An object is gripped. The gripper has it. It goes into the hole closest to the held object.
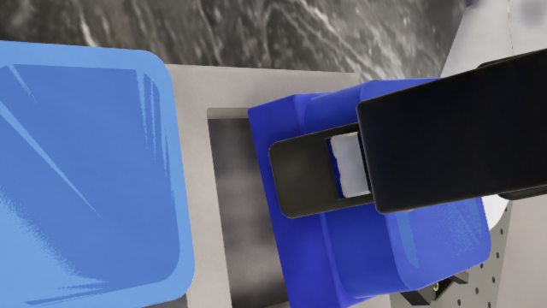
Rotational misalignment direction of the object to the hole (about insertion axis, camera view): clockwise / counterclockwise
counterclockwise
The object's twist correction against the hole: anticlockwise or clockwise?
The twist correction is clockwise.
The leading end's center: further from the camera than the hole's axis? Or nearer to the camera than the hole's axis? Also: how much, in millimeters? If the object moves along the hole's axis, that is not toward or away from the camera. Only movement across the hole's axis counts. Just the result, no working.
further, 13 mm
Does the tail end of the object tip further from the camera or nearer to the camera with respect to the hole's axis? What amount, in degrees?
nearer, 1°
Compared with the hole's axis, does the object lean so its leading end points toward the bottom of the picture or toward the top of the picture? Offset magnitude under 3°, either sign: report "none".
down
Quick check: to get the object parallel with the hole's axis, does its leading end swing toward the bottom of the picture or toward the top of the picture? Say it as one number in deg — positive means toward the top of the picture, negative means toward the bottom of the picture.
4
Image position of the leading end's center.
[328, 198]
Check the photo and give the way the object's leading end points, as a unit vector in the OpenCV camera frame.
[-0.77, 0.21, 0.61]
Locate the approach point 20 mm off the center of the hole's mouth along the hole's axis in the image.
[339, 201]
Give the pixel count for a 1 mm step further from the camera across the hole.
1.9
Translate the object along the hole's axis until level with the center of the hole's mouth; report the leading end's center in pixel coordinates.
[310, 201]
